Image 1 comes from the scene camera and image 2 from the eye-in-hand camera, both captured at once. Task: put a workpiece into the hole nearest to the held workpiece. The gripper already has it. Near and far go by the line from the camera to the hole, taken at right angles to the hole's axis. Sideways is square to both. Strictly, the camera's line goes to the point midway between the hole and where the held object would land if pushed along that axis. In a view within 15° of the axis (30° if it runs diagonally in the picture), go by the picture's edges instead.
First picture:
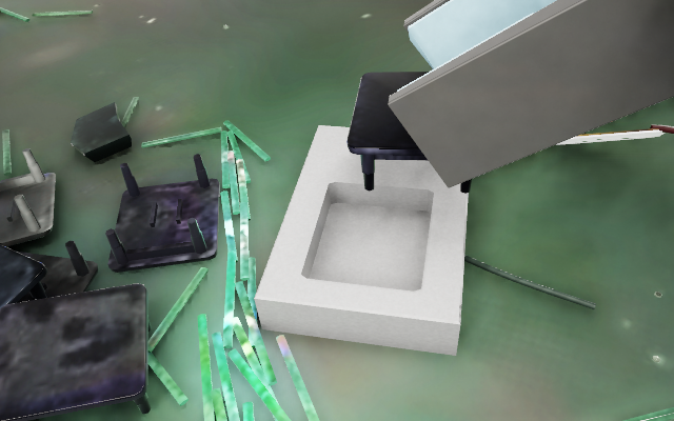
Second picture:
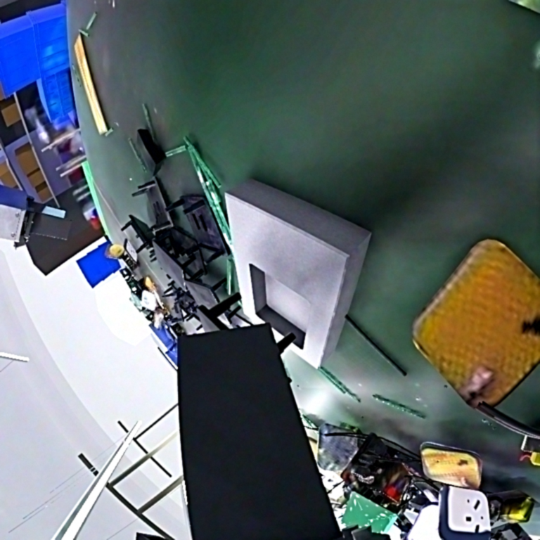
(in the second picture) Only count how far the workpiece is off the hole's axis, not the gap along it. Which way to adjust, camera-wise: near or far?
Far.
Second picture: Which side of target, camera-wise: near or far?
Near.
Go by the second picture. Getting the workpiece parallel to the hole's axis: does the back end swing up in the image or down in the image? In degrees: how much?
3° down
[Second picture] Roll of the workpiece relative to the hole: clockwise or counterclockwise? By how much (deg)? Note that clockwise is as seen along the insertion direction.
3° counterclockwise
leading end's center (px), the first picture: (419, 153)
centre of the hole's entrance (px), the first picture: (371, 231)
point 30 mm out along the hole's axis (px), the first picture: (368, 161)
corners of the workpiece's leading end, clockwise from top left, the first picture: (376, 120), (468, 120), (471, 194), (363, 191)
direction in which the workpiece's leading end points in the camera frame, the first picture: [0.09, 0.75, 0.65]
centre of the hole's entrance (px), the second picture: (277, 310)
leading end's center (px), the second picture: (266, 340)
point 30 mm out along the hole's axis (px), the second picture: (236, 347)
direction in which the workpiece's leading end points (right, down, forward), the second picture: [0.70, -0.49, 0.51]
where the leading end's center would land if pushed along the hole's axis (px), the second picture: (300, 307)
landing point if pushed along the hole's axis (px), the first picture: (417, 205)
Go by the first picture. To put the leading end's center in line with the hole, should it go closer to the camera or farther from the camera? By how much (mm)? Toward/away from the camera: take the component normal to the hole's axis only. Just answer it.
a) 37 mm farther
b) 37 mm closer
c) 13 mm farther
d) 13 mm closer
d
